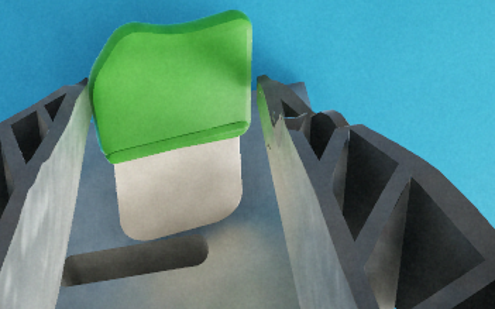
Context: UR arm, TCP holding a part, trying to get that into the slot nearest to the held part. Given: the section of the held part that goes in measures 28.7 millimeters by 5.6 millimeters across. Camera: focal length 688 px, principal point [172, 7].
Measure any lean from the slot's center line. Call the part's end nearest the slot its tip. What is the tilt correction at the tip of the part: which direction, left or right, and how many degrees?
Right, 9°
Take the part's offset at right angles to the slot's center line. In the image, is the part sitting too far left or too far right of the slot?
Right
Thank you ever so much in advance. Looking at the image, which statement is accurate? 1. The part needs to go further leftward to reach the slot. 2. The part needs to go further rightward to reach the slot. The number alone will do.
1
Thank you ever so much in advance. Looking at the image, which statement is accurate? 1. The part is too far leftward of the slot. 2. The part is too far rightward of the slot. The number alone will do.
2
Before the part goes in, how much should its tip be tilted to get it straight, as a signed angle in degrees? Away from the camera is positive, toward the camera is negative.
-3°
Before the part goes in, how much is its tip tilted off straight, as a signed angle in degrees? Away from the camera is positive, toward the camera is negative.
+3°
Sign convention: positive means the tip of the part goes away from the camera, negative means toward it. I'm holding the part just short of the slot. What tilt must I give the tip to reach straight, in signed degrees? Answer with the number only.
-3
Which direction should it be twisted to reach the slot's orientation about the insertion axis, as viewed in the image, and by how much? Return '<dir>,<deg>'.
clockwise,17
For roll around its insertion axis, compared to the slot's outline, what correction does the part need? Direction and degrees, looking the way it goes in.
Clockwise 17°
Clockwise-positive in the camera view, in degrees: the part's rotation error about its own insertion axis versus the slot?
-17°
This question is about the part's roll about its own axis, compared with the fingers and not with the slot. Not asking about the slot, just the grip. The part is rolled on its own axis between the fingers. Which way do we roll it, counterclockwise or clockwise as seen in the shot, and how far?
Clockwise, 16°
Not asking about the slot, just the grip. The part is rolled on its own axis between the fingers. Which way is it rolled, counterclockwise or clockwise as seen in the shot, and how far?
Counterclockwise, 16°
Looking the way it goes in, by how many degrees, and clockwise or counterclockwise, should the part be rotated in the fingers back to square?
It should be rotated 16° clockwise back to square.
